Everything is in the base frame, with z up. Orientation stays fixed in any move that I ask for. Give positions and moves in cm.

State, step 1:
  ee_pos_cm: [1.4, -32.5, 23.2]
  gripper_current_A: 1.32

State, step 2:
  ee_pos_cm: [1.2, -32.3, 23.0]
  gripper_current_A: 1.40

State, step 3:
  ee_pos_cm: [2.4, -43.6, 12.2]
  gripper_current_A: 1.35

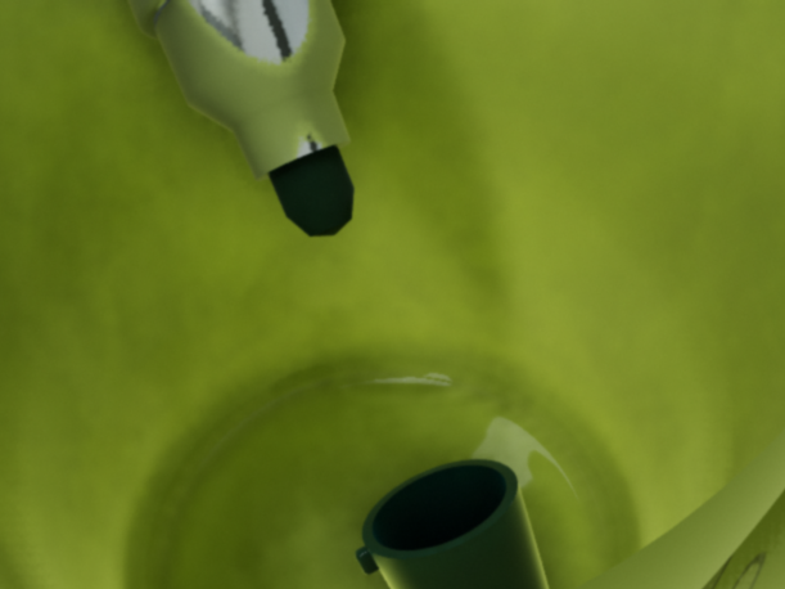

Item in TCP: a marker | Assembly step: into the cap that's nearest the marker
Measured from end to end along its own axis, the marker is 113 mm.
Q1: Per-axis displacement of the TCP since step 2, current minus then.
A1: [1.2, -11.3, -10.8]
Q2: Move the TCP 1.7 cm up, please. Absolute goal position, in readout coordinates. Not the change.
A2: [2.4, -43.6, 13.9]
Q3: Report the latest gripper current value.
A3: 1.35 A
